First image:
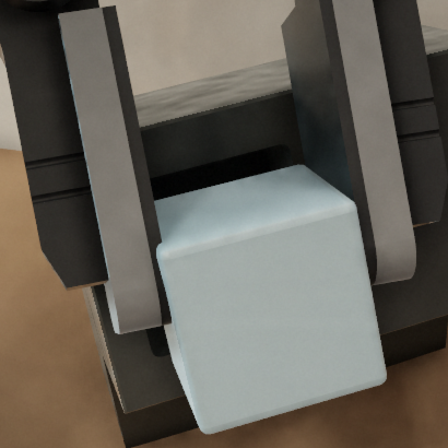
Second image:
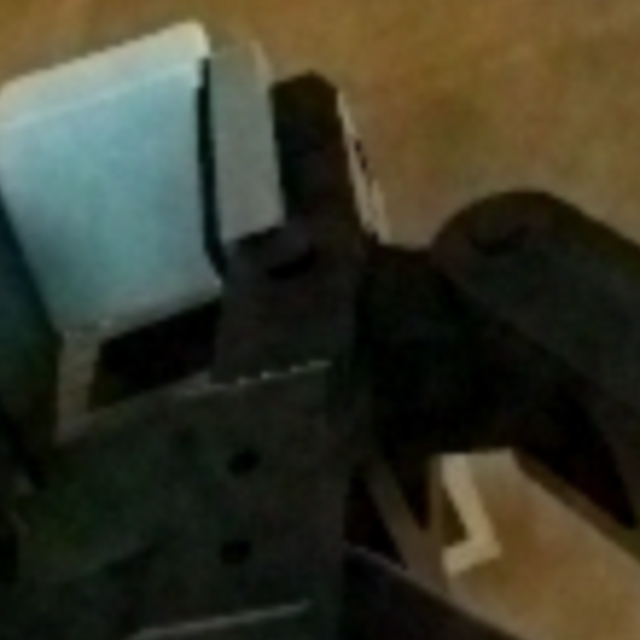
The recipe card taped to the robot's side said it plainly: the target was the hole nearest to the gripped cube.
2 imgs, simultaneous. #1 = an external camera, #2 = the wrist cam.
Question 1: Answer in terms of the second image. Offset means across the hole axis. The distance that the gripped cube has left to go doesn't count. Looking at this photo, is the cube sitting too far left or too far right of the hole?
It's sitting too far left.

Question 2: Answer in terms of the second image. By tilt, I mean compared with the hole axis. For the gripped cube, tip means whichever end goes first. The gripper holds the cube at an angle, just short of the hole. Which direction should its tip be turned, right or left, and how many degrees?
Right, 2 degrees

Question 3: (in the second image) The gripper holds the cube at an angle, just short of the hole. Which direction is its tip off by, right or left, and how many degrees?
Left, 2 degrees

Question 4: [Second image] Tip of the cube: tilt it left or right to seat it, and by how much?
Right by 2°

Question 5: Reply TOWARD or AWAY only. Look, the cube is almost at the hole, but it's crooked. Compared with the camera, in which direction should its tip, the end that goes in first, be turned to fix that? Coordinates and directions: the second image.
TOWARD

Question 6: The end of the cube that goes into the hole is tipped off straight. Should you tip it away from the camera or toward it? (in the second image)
toward
